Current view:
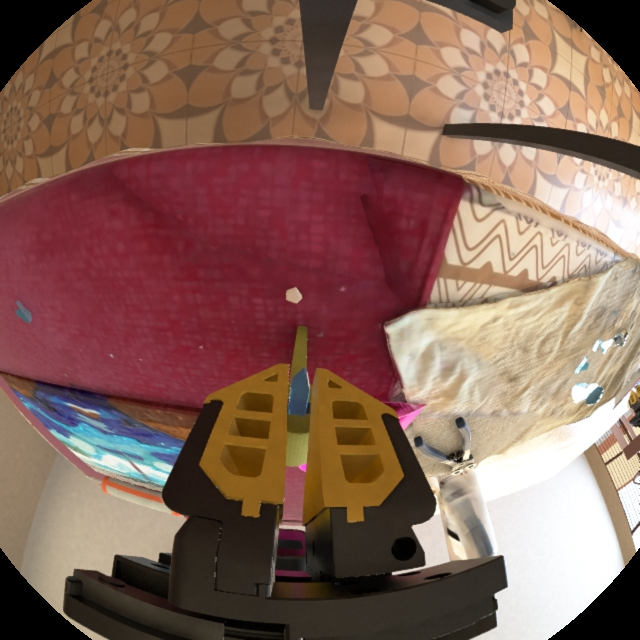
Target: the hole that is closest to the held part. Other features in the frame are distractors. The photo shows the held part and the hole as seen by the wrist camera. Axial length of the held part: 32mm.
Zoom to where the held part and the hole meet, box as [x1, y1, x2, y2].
[240, 360, 340, 460]
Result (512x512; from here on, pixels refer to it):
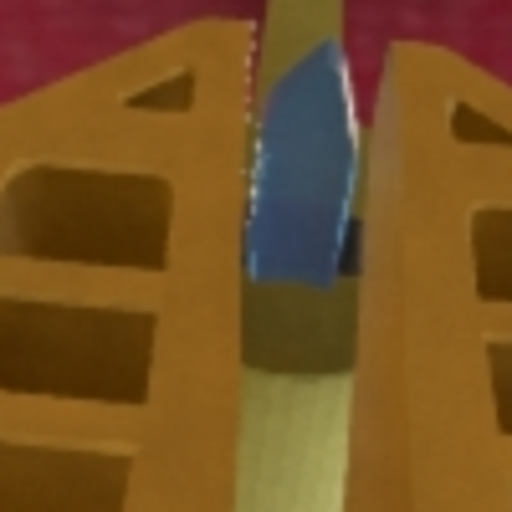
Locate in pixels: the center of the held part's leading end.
[291, 273]
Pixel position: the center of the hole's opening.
[294, 233]
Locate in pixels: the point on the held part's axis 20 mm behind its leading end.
[308, 146]
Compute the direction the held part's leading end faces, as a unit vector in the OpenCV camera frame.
[-0.13, 0.78, 0.61]
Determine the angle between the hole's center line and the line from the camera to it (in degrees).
35
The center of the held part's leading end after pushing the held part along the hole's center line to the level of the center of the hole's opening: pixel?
[285, 309]
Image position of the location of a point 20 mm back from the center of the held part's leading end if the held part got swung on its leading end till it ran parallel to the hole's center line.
[312, 141]
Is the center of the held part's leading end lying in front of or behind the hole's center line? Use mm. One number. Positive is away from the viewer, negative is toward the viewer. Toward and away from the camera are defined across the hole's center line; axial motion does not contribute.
-9
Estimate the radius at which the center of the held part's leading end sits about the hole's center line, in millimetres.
9
